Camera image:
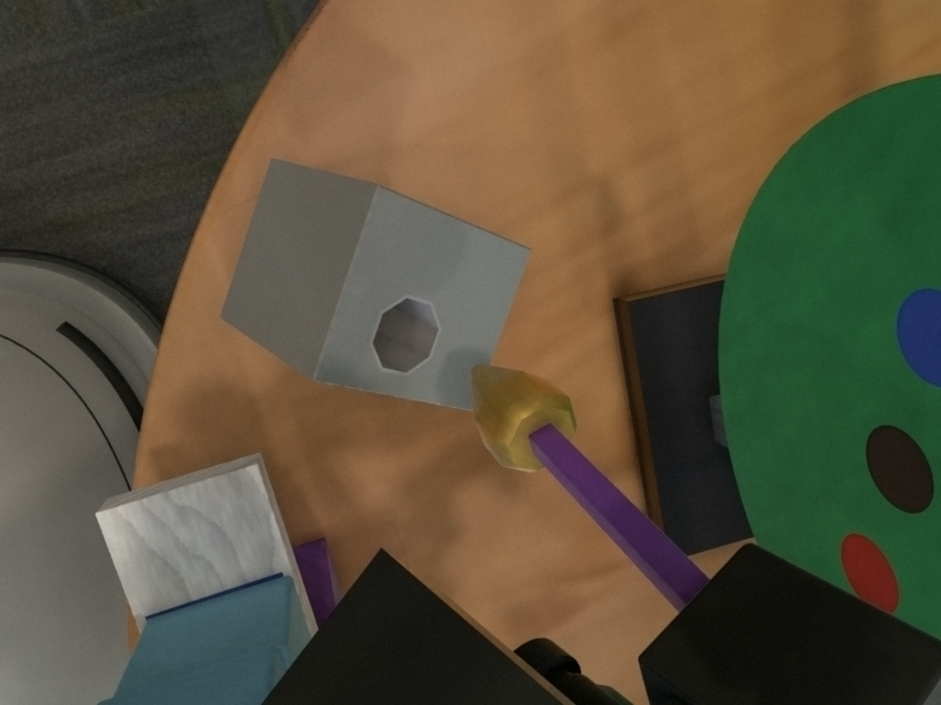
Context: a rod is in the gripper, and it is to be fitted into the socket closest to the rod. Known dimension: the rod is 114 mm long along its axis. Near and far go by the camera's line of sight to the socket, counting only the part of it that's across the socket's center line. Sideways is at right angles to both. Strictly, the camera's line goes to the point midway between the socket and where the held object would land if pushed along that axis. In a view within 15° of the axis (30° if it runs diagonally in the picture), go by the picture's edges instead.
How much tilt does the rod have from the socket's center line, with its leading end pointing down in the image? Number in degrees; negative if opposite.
-12

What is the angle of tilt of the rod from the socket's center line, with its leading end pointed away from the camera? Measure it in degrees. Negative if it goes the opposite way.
9
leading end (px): (478, 372)
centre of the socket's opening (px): (406, 336)
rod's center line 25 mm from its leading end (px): (553, 449)
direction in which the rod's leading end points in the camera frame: [-0.41, -0.41, 0.81]
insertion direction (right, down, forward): [-0.62, -0.29, 0.73]

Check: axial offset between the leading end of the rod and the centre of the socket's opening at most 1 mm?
no
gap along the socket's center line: 20.8 mm
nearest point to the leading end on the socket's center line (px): (476, 370)
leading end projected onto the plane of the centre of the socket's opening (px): (408, 337)
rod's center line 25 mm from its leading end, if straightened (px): (587, 426)
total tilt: 15°
